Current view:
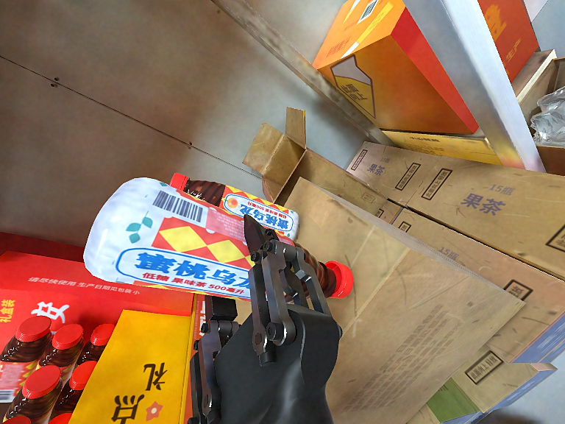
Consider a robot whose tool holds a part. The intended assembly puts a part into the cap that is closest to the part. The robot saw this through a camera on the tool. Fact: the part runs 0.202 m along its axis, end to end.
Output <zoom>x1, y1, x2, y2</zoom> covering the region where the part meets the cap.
<zoom>180, 180, 350, 350</zoom>
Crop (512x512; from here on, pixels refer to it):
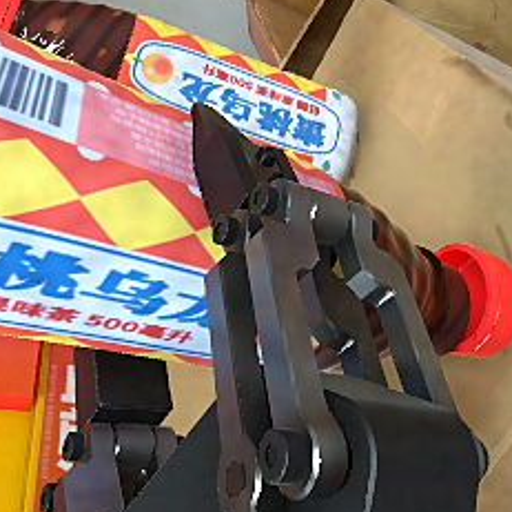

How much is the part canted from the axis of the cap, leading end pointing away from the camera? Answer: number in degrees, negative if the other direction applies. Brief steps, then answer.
If it were straight, the part would be seen about 47° from end-on
It's seen about 44° from end-on
Its rear end leans 47 - 44 = 3° nearer to the camera, so its leading end points further from the camera
Answer: 3

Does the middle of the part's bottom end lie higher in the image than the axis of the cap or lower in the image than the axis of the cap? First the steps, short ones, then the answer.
Leading end at (435, 308), cap at (451, 295)
Gap along the axis ≈ 5.4 mm
Pushed straight in, it lands at (445, 310)
Its miss has a component of 16.0 px toward the bottom of the picture
Scale that way ≈ 2.77 px/mm
Offset = 16.0 / 2.77 = 5.8 mm
Answer: lower

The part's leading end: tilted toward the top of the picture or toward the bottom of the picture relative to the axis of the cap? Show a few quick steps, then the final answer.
Leading end at (435, 308)
50 mm back along its center line: (331, 277)
If it were straight, that would be at (326, 281)
The difference has a component of 5.1 px toward the top of the picture
At about 3.13 px/mm, that's 5.1 / 3.13 = 1.6 mm
Its rear end leans asin(1.6 / 50) = 2° that way, so its leading end points toward the bottom of the picture
Answer: down

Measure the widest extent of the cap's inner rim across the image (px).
96

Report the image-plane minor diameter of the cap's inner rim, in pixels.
67

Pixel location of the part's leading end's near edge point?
(470, 317)

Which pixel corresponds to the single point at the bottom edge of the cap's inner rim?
(443, 344)

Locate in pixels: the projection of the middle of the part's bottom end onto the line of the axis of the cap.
(441, 293)
